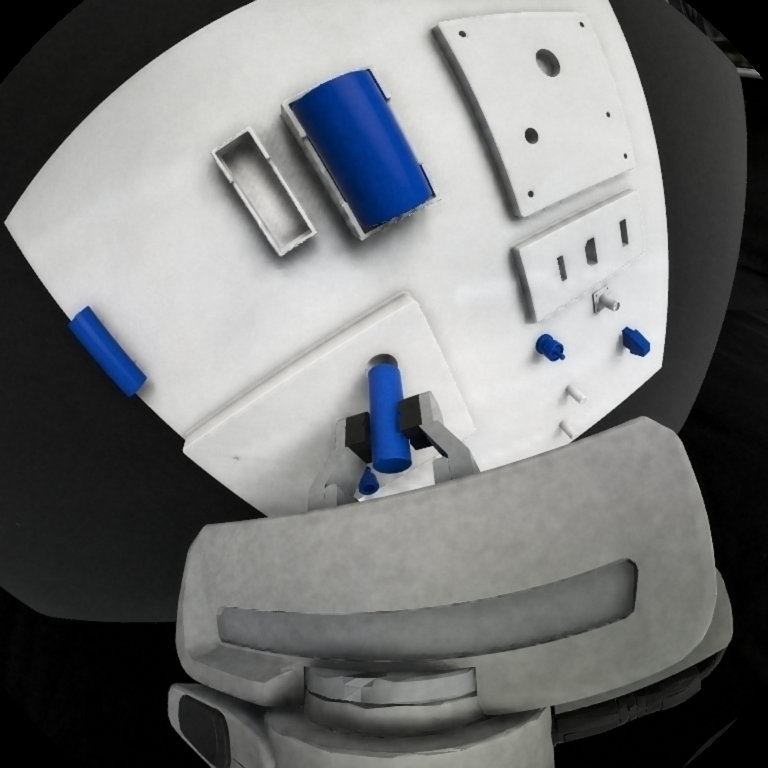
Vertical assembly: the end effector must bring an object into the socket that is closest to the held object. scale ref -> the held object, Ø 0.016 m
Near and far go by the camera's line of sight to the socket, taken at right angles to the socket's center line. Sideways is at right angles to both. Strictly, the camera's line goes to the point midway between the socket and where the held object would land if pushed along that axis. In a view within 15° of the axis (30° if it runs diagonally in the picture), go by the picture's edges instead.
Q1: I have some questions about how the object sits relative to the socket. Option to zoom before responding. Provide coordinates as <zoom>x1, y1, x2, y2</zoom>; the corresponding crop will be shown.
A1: <zoom>340, 300, 500, 460</zoom>
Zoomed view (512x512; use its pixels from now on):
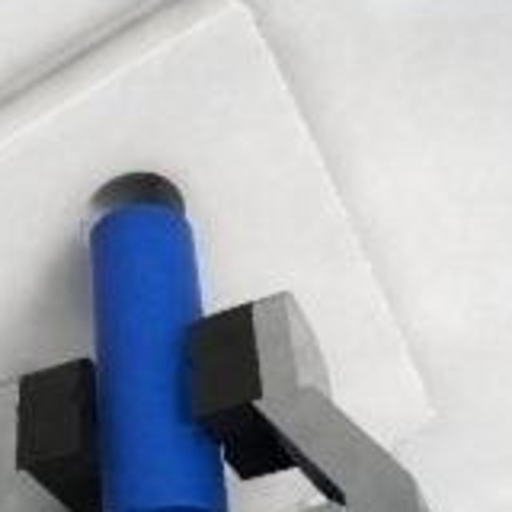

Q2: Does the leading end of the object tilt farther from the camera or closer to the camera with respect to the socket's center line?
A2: Closer

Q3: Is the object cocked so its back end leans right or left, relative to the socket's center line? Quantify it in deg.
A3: Left, 17°

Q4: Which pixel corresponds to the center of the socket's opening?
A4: (133, 220)

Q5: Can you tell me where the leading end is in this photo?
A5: (140, 237)

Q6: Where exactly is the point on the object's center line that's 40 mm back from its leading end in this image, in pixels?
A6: (162, 469)

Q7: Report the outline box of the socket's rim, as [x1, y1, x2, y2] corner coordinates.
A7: [81, 173, 184, 265]

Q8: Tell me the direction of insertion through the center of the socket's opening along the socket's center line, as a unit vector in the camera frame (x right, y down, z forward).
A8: [-0.27, -0.52, 0.81]

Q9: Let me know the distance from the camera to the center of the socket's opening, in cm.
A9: 16.9 cm

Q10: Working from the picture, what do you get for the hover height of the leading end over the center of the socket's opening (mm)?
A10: 5.8 mm

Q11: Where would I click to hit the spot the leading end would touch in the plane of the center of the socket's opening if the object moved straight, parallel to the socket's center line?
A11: (130, 219)

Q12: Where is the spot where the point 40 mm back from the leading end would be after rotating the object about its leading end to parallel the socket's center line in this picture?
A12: (227, 399)
